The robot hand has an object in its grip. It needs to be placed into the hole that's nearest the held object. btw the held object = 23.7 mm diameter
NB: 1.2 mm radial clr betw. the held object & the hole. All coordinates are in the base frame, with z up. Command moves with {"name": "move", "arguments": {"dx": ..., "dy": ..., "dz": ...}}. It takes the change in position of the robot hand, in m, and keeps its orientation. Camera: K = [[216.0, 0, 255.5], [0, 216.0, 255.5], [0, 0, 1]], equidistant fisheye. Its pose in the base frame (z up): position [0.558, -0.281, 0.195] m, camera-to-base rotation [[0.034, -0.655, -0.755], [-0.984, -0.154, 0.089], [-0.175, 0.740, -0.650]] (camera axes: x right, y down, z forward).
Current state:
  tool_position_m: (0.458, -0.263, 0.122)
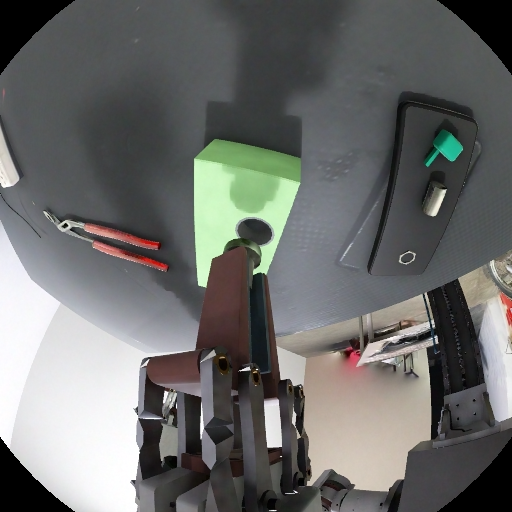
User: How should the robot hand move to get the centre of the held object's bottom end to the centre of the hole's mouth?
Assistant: {"name": "move", "arguments": {"dx": -0.008, "dy": -0.003, "dz": -0.028}}

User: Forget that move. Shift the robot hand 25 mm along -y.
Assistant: {"name": "move", "arguments": {"dx": 0.000, "dy": -0.025, "dz": 0.000}}
